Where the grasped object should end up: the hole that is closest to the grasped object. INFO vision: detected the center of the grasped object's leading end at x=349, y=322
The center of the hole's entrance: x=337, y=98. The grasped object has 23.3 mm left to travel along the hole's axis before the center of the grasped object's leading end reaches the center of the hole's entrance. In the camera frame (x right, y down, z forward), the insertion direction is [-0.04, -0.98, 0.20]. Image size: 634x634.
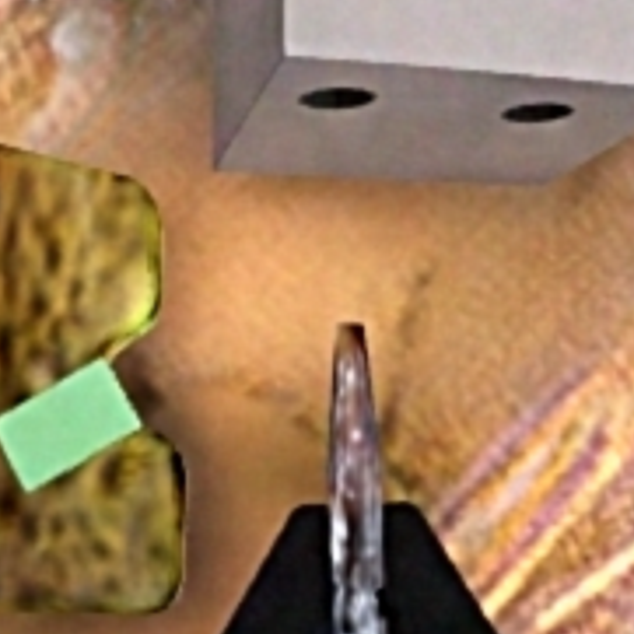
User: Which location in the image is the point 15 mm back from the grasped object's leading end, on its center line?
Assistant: x=354, y=476

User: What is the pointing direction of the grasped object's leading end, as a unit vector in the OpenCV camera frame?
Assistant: [-0.03, -1.00, -0.04]

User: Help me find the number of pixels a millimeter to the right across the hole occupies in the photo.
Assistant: 9.8

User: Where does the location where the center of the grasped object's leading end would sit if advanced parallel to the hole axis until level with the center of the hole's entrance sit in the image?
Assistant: x=342, y=89

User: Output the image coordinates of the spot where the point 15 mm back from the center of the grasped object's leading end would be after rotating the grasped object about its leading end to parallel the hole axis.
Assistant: x=355, y=481

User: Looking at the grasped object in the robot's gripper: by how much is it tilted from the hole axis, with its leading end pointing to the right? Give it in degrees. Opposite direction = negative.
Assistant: 0

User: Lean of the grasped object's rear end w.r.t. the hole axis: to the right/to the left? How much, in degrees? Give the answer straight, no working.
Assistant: 0 degrees

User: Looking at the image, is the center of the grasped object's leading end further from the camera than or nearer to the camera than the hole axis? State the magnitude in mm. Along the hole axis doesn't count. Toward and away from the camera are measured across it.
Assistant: 3 mm nearer

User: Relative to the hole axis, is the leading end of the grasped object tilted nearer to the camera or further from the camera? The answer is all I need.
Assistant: nearer

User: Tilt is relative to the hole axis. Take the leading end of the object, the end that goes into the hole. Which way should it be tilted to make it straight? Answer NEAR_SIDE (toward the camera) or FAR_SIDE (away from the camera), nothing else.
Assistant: FAR_SIDE
